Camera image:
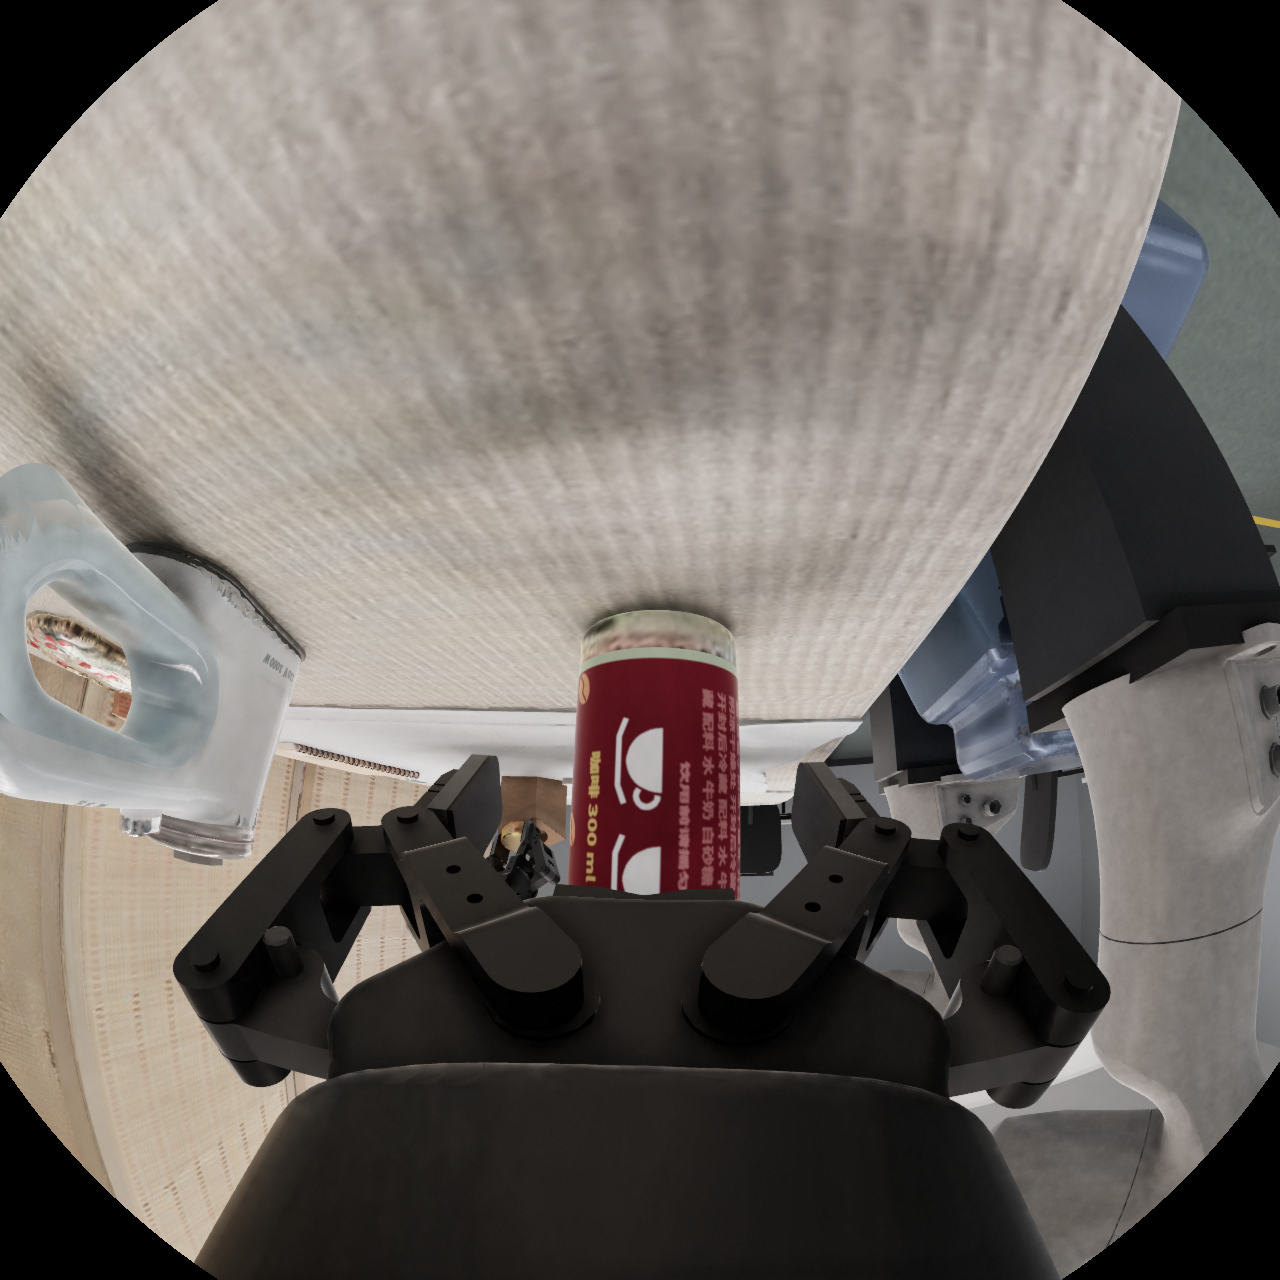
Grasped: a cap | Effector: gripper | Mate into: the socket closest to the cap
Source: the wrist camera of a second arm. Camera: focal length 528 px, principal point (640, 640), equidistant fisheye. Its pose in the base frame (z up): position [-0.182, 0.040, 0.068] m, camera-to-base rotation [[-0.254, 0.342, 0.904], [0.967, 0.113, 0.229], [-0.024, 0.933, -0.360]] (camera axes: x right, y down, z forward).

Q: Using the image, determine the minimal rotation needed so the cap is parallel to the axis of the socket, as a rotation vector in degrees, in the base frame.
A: [-1, 3, -1]
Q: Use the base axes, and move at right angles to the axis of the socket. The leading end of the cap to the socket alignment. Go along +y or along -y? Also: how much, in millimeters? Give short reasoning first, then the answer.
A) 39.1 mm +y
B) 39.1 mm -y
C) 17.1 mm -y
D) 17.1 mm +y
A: Move right ≈ 16.1 mm, along [-0.04, 1.00, -0.03]
Move to the far side ≈ 19.4 mm, along [0.82, 0.05, 0.58]
y: 16.1 × 1.0 + 19.4 × 0.05 = 17.1 mm
=> D
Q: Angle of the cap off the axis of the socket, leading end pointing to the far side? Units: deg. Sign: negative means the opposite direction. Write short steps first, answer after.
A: If it were straight, the cap would be seen about 55° from end-on
It's seen about 52° from end-on
Its tail end leans 55 - 52 = 3° to the near side, so its leading end points to the far side
=> 3
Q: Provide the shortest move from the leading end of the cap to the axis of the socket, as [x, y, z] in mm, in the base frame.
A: [15.1, 17.1, 10.6]
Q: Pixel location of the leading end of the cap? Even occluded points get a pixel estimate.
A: (518, 830)
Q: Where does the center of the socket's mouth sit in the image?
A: (531, 836)
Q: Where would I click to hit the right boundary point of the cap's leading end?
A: (535, 831)
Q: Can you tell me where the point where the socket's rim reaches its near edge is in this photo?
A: (531, 827)
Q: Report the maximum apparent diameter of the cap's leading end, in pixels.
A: 33 px
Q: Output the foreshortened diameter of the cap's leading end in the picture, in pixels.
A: 20 px
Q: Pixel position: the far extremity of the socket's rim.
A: (531, 845)
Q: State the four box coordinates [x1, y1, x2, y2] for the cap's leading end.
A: [502, 820, 535, 840]
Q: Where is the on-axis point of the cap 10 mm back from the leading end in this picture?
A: (518, 837)
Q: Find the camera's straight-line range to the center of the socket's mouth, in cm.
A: 67.9 cm
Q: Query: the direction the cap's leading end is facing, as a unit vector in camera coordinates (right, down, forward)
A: [-0.12, -0.52, 0.84]
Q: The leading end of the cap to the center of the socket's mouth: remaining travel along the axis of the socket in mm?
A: 5.5 mm
